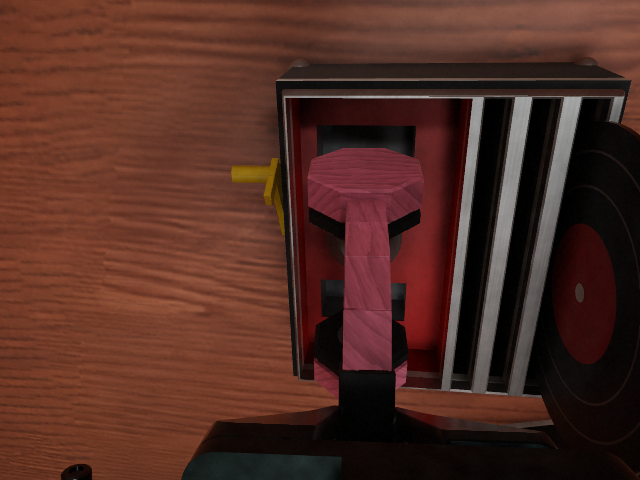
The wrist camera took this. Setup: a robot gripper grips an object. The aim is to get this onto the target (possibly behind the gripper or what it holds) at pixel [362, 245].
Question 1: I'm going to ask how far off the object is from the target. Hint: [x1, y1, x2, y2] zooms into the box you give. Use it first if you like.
[190, 80, 540, 430]
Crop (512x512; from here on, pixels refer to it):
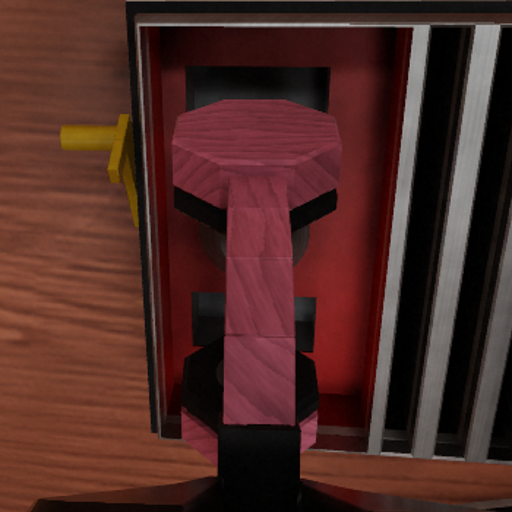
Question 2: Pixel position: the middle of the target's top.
(252, 241)
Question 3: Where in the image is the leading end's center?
(250, 254)
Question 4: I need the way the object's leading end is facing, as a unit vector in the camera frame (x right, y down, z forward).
[0.06, -0.51, 0.86]
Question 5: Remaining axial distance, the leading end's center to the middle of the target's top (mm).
5.6 mm
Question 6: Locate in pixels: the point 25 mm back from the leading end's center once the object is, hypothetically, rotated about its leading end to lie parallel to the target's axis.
(246, 293)
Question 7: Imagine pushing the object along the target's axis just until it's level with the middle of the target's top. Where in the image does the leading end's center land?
(251, 246)
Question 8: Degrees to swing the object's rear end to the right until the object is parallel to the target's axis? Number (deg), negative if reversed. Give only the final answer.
-4
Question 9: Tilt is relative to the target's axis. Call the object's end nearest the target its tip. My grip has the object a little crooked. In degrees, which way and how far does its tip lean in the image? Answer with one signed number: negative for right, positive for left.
4°
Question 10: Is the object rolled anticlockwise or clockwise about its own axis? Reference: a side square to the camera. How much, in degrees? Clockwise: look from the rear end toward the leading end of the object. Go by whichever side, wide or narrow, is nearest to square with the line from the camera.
2° clockwise
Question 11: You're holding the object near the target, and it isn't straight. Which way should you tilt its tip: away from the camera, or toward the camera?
away
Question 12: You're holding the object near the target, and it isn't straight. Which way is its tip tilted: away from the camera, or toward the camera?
toward
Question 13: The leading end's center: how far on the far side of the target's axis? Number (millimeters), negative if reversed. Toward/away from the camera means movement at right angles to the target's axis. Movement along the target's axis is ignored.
+1.7
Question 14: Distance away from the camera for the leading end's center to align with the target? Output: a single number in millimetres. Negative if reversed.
-1.7
